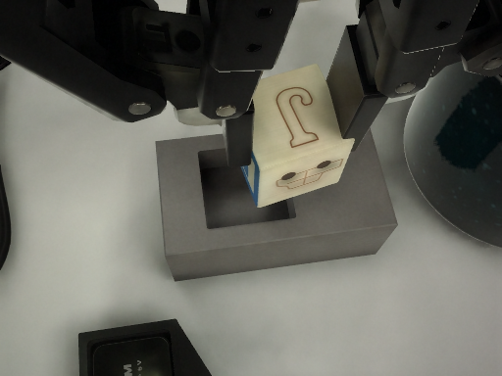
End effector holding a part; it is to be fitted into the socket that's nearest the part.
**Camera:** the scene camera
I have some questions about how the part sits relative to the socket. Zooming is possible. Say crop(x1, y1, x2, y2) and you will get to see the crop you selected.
crop(160, 0, 470, 310)
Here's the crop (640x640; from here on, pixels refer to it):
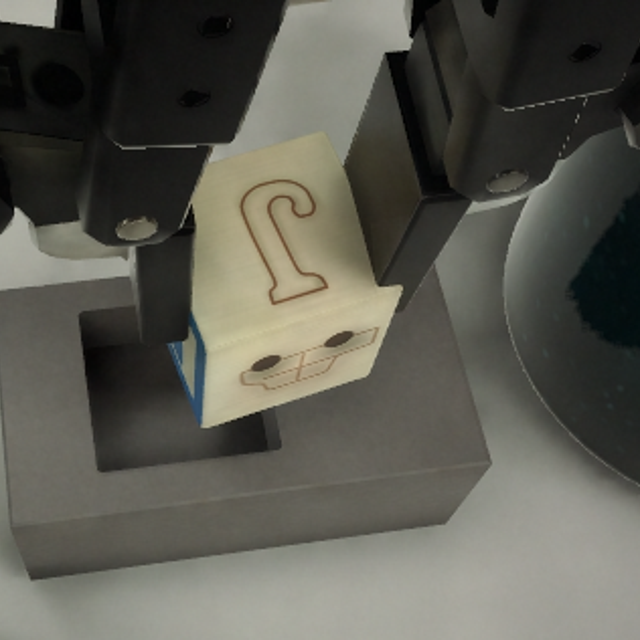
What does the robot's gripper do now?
Turn the part 11.0° clockwise, as seen from its top. Move the part 12.2 mm left and 4.1 mm towards the camera. Then slide it straight in.
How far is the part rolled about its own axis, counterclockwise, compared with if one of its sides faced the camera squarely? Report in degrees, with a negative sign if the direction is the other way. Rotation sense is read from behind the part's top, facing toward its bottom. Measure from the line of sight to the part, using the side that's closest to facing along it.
28.6
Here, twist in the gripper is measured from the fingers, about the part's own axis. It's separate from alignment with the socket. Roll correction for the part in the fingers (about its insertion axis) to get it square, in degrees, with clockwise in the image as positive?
10.4°
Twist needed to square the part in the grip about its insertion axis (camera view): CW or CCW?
CW
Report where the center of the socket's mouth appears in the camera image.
(177, 378)
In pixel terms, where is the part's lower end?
(254, 328)
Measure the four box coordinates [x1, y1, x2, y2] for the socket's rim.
[77, 291, 282, 473]
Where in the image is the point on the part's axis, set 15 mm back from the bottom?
(261, 284)
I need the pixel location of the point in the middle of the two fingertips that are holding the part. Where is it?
(260, 266)
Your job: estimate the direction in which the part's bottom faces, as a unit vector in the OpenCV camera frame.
[-0.01, 0.40, 0.91]
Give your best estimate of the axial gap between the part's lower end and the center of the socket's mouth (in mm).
14.1
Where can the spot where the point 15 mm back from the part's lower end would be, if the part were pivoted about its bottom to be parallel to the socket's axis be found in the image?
(262, 281)
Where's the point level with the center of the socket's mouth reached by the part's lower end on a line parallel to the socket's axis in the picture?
(247, 365)
